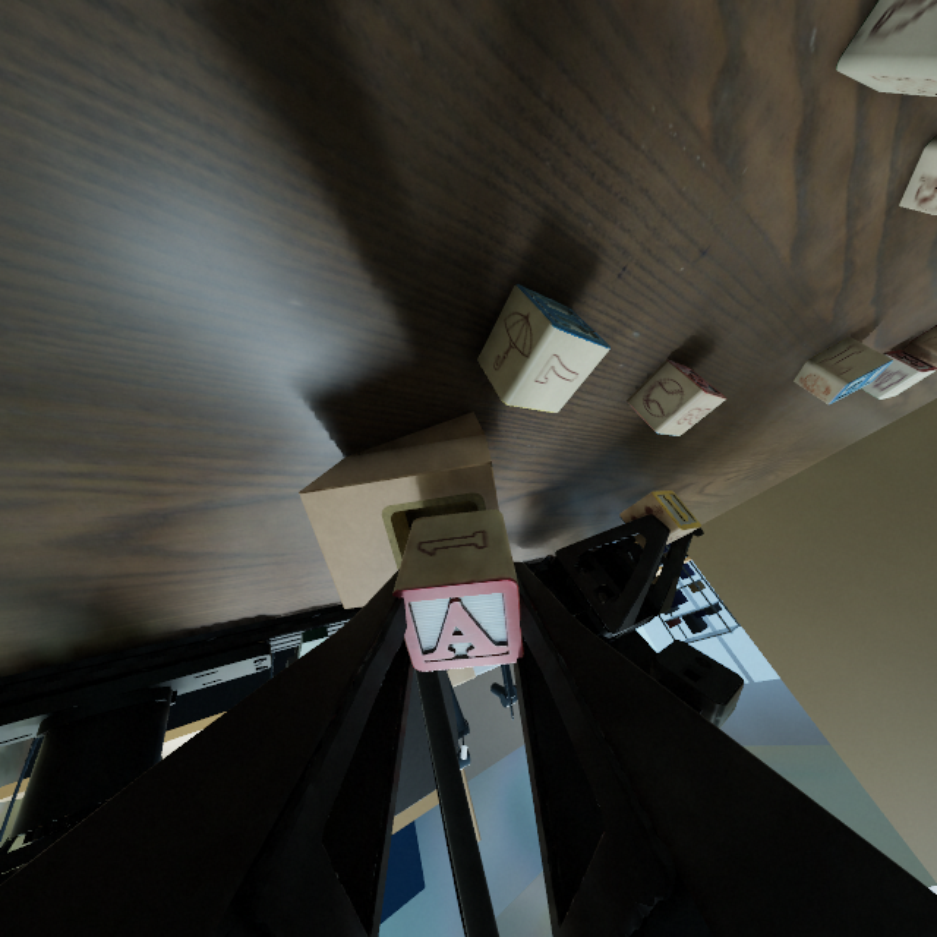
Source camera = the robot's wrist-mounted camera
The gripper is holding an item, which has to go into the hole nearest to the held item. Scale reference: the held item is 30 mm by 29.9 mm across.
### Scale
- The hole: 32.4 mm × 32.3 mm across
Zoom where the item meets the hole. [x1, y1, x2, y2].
[340, 420, 600, 680]
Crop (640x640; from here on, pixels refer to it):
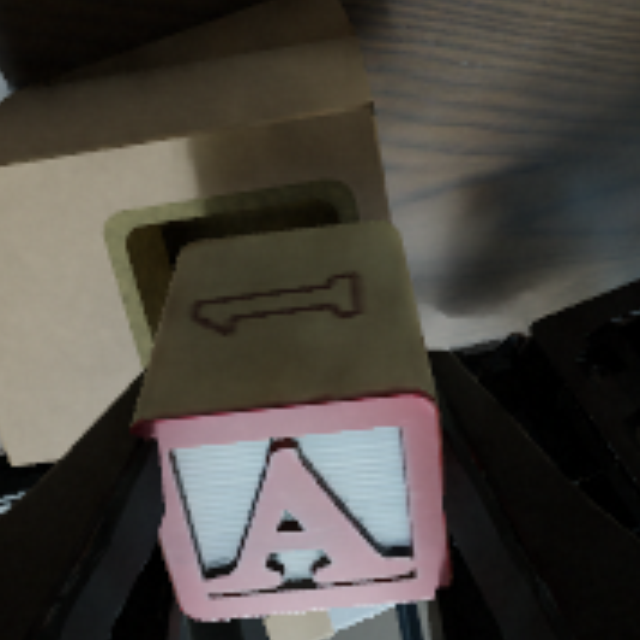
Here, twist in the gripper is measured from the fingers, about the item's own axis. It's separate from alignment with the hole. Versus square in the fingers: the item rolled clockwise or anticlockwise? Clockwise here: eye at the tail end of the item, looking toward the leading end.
anticlockwise
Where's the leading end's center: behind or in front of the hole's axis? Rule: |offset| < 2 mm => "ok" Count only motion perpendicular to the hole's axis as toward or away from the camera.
in front
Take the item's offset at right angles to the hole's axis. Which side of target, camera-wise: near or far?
Near.
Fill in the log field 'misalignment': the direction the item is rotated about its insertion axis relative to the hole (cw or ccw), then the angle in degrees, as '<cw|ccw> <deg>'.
cw 2
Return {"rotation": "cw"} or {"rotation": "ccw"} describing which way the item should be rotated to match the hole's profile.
{"rotation": "ccw"}
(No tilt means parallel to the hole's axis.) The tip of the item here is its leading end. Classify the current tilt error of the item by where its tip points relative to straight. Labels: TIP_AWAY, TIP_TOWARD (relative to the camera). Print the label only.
TIP_TOWARD
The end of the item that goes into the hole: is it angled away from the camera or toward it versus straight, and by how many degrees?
Toward the camera, 4°
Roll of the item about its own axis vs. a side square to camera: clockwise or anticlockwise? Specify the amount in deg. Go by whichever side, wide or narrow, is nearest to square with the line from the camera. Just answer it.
anticlockwise, 8°
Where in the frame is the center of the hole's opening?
[248, 306]
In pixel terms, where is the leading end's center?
[301, 320]
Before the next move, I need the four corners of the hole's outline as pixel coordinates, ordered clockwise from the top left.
[120, 228], [335, 195], [367, 377], [170, 405]
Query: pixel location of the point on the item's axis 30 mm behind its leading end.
[299, 515]
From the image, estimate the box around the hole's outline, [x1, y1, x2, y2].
[120, 195, 367, 405]
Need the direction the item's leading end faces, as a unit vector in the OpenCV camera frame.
[-0.01, -0.40, 0.92]
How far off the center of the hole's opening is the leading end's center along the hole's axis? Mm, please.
10 mm
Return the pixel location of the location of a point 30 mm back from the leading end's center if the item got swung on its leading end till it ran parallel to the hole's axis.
[295, 499]
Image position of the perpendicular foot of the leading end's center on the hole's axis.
[242, 346]
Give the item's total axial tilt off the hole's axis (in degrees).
4°
